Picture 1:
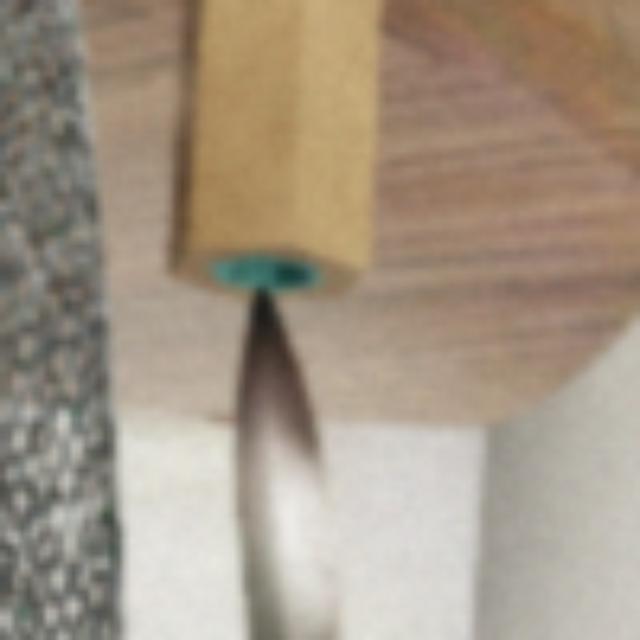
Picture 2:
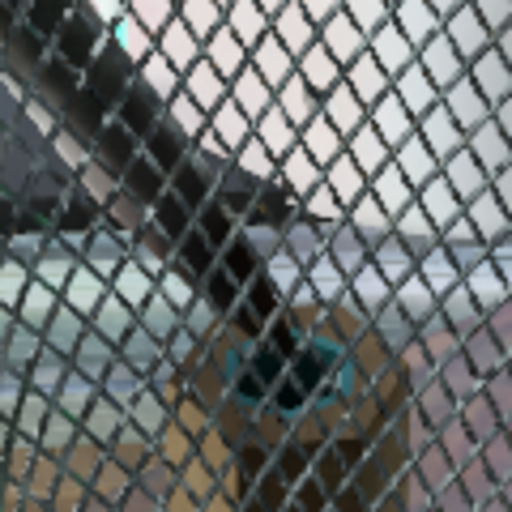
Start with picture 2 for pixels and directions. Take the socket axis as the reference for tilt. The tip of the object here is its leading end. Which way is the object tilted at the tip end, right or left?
Right
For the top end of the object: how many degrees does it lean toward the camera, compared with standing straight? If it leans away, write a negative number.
+3°
